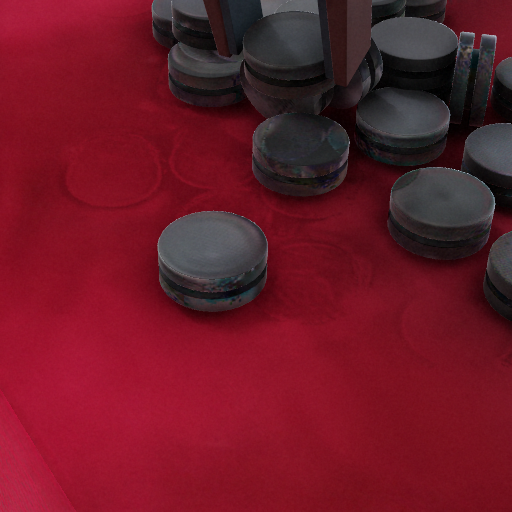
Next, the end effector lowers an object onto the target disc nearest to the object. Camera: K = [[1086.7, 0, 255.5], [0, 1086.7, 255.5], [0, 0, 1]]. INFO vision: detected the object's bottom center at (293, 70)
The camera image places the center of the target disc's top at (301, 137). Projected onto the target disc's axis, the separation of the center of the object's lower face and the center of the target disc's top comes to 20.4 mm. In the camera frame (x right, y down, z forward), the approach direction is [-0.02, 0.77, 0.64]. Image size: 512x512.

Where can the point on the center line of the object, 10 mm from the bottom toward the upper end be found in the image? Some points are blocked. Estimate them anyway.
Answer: (293, 45)

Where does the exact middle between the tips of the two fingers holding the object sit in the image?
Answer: (293, 45)

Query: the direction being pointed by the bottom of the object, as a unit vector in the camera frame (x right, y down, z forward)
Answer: [0.05, 0.71, 0.71]

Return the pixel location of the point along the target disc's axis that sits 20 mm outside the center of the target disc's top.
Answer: (303, 86)

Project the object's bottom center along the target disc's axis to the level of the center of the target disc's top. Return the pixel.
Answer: (291, 121)

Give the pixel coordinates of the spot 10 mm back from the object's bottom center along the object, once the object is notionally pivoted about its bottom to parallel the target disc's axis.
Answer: (295, 43)

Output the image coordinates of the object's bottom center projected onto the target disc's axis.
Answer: (303, 85)

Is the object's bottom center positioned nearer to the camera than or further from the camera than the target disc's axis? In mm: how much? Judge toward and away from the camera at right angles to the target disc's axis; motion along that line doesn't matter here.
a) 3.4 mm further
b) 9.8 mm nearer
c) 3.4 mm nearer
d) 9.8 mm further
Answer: d

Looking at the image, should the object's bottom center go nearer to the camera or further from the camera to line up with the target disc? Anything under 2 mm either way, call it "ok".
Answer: nearer

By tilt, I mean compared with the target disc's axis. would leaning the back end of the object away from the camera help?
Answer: yes

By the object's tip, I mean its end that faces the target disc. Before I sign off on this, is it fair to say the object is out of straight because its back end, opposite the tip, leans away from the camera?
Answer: No

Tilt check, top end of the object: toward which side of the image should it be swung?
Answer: Right

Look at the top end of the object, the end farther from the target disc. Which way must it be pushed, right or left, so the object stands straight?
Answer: Right

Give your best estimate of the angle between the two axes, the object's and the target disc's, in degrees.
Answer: 7°
